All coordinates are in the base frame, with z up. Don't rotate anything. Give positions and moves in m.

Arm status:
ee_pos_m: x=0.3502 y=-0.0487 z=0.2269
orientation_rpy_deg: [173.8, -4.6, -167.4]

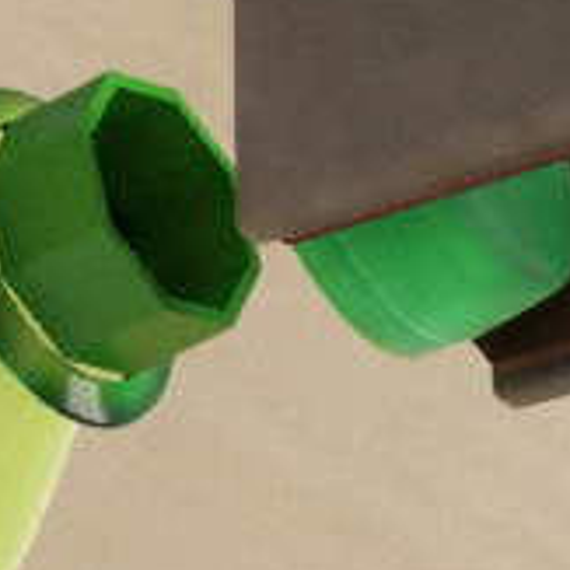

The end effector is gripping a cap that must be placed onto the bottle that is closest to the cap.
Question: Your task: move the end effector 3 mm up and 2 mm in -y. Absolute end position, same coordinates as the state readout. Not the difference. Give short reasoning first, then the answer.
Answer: Now at x=0.3502 y=-0.0487 z=0.2269
Move by x=0.0000 y=-0.0020 z=0.0030
x: 0.3502 + 0.0000 = 0.3502
y: -0.0487 - 0.0020 = -0.0507
z: 0.2269 + 0.0030 = 0.2299
Answer: x=0.3502 y=-0.0507 z=0.2299
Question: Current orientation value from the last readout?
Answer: [173.8, -4.6, -167.4]
